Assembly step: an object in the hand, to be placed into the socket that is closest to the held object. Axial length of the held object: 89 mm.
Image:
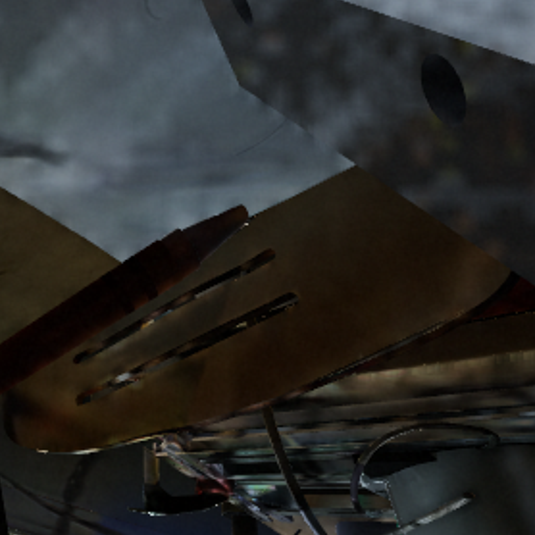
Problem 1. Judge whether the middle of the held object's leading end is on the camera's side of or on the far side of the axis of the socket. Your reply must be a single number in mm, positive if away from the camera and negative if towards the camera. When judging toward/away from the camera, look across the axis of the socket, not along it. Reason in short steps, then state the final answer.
Leading end at (245, 211), socket at (442, 91)
Gap along the axis ≈ 28.6 mm
Pushed straight in, it lands at (443, 90)
Its miss has a component of 1.4 px towards the camera
Scale that way ≈ 3.85 px/mm
Offset = 1.4 / 3.85 = 0.4 mm
So: -0.4

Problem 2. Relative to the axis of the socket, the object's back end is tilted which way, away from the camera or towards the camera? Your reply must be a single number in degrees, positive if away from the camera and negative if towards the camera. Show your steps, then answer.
If it were straight, the object would be seen about 83° from end-on
It's seen about 71° from end-on
Its back end leans 83 - 71 = 12° towards the camera, so its leading end points away from the camera
So: -12
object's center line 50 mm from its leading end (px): (10, 363)
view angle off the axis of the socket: 68 deg
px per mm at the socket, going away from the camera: 3.8
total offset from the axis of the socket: 0.4 mm
